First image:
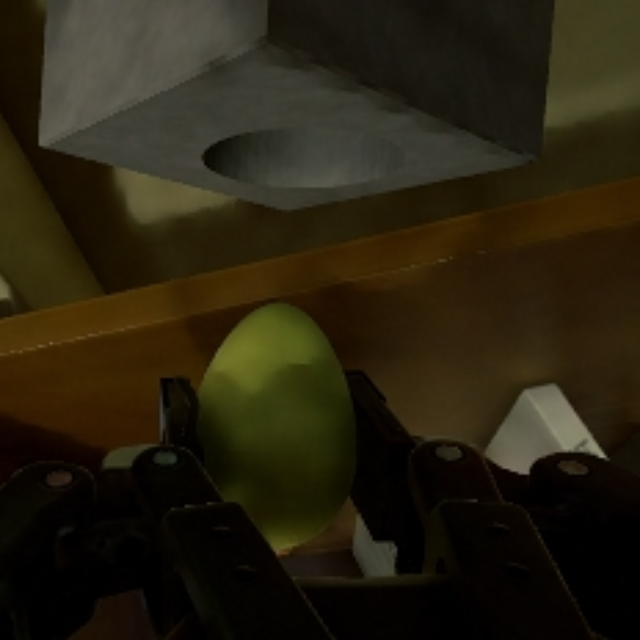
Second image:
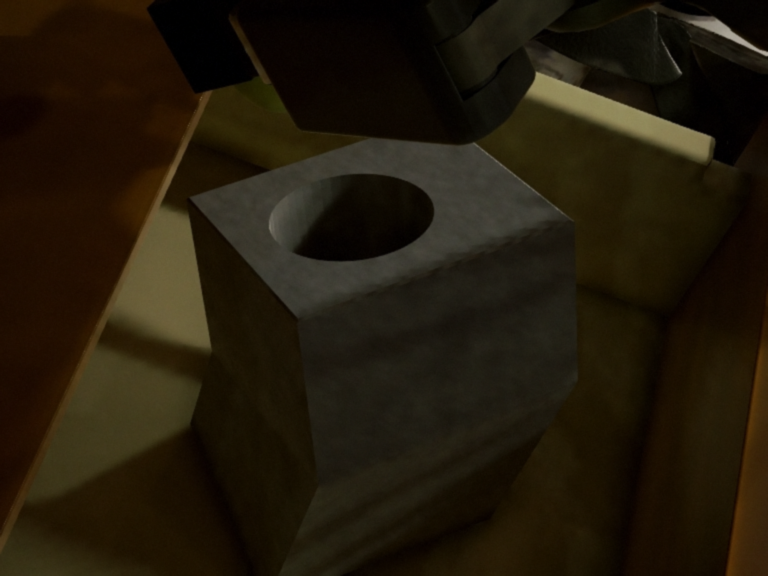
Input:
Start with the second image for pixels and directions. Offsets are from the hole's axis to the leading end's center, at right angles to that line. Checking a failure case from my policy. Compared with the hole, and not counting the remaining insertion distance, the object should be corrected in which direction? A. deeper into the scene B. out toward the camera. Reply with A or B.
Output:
B
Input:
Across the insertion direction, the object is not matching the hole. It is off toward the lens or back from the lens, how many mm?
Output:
Back from the lens, 7.2 mm.
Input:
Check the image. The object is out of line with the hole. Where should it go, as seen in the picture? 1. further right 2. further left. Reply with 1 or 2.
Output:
1
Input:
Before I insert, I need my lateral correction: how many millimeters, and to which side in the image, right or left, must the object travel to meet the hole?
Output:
12.7 mm, right
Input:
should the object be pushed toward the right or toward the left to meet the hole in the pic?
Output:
toward the right
